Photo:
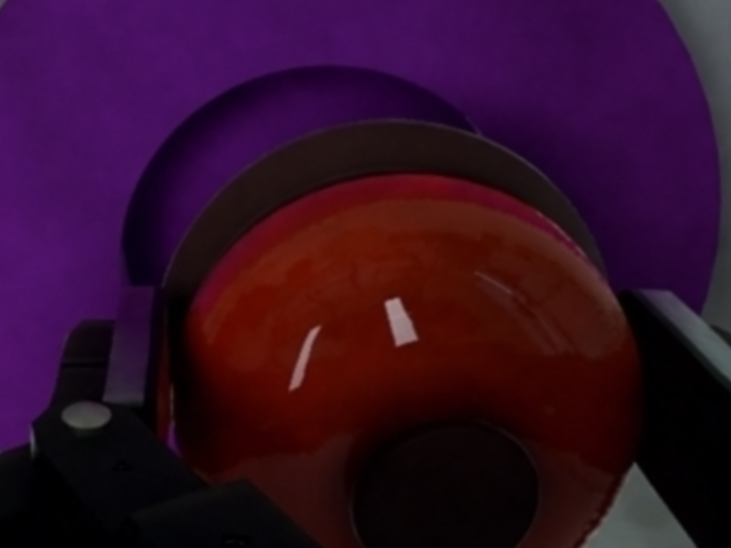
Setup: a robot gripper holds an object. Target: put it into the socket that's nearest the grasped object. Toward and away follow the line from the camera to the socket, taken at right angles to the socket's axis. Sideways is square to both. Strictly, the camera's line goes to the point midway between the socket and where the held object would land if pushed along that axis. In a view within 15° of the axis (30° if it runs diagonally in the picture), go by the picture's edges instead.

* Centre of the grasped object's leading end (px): (375, 338)
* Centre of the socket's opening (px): (318, 266)
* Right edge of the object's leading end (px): (598, 264)
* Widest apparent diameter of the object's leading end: 451 px
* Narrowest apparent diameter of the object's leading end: 403 px
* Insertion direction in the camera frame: [0.00, -0.36, 0.93]
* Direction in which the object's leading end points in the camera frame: [-0.01, -0.35, 0.94]
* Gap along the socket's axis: 25 mm
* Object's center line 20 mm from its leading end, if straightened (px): (400, 403)
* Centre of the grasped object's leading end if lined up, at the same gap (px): (338, 330)
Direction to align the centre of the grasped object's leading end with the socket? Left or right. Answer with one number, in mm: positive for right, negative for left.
-5
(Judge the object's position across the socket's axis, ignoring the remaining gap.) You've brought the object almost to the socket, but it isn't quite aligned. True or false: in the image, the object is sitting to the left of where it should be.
False
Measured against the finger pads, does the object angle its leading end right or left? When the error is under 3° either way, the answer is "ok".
ok
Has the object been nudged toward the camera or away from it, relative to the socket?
Away from it
